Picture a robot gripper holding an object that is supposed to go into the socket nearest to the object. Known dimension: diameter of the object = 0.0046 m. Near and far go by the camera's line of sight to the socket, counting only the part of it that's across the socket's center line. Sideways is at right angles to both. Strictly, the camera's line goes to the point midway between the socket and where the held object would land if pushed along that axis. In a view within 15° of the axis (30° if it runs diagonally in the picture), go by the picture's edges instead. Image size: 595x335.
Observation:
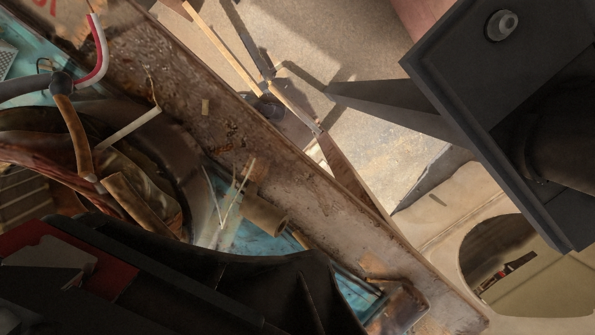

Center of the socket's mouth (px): (282, 226)
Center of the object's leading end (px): (294, 232)
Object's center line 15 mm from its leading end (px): (309, 249)
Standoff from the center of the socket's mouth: 7 mm
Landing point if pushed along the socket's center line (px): (285, 226)
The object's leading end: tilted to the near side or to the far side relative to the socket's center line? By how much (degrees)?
Can't tell exactly from this view: somewhere between 25.0° to the near side and 9.0° to the far side. I'd look again from closer, or from another side.
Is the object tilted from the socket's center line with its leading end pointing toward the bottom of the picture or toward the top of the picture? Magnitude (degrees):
Up, 14.5°
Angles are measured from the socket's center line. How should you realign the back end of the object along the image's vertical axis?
Tilt it up
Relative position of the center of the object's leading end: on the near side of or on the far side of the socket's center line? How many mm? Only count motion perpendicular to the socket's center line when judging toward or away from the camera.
Far side, 8 mm
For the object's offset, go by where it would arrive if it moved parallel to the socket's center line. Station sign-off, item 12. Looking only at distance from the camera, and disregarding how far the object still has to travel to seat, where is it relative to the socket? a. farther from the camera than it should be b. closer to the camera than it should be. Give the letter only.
a
